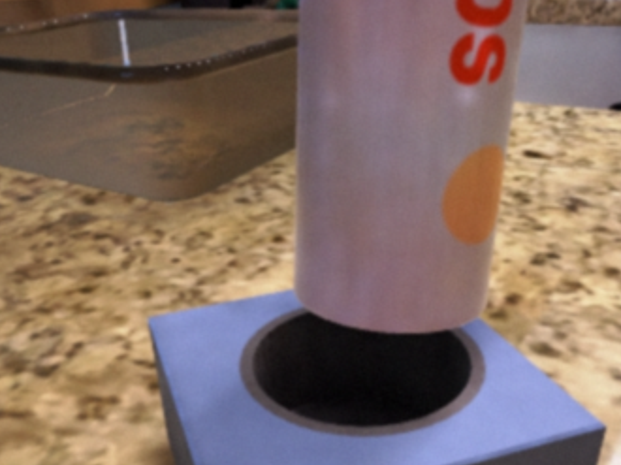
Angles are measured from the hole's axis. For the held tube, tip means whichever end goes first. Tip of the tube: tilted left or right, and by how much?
Left by 3°
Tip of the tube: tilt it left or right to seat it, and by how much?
Right by 3°
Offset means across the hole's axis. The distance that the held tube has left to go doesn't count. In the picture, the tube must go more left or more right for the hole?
More left
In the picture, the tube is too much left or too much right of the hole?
Too much right
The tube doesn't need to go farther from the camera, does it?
No, it doesn't.
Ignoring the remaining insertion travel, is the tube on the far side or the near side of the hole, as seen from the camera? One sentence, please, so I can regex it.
It is on the far side.
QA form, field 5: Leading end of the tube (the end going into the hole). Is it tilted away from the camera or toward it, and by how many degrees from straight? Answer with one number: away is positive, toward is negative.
-9°
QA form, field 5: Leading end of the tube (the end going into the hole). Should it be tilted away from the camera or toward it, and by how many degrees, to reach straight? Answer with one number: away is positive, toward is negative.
9°
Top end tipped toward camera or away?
away
